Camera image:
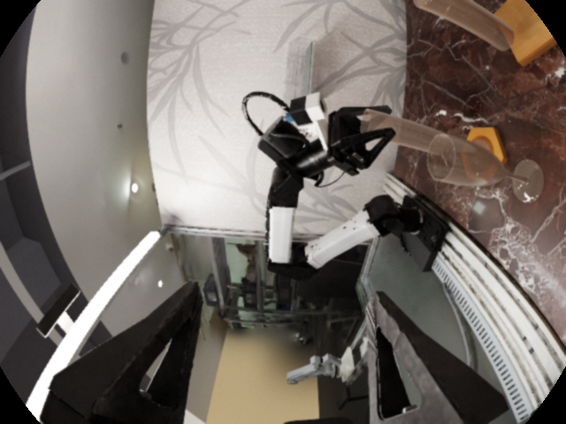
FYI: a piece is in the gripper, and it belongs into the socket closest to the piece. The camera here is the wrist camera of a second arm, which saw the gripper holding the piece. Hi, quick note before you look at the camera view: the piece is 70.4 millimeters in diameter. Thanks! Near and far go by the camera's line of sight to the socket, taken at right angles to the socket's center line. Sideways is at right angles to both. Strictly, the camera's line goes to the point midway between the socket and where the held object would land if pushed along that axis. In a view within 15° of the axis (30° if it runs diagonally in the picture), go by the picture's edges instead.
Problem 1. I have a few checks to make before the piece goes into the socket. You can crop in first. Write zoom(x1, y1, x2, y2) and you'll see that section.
zoom(380, 70, 530, 220)
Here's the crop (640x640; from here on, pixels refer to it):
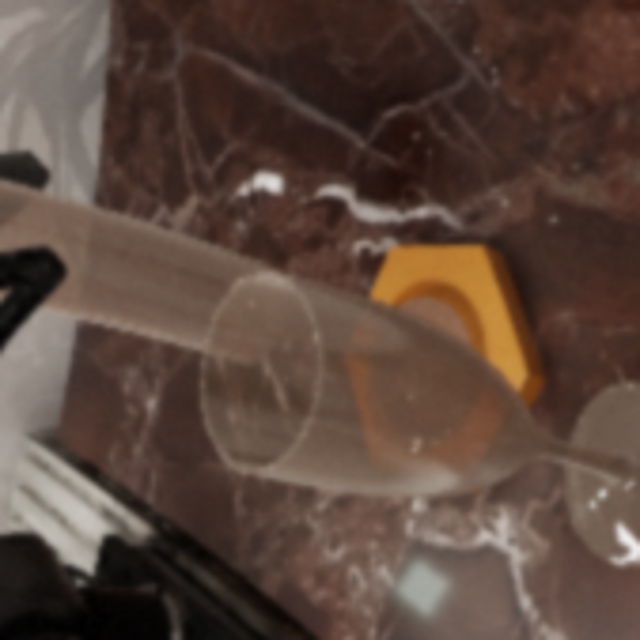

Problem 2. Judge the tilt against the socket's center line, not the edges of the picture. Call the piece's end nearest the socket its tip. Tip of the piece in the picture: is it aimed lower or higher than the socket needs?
lower
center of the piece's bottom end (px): (419, 374)
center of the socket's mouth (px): (427, 360)
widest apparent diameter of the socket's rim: 164 px
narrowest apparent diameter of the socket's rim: 112 px
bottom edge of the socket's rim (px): (412, 440)
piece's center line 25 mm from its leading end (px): (384, 360)
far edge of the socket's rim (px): (375, 346)
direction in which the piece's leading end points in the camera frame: [0.99, 0.13, -0.01]

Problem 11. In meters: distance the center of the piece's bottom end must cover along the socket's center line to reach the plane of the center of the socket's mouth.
Hard to tell at this size: roughly 0.000 to 0.022 m. A closer look would settle it.
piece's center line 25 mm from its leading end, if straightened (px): (384, 364)
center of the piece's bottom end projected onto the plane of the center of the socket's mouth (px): (426, 376)
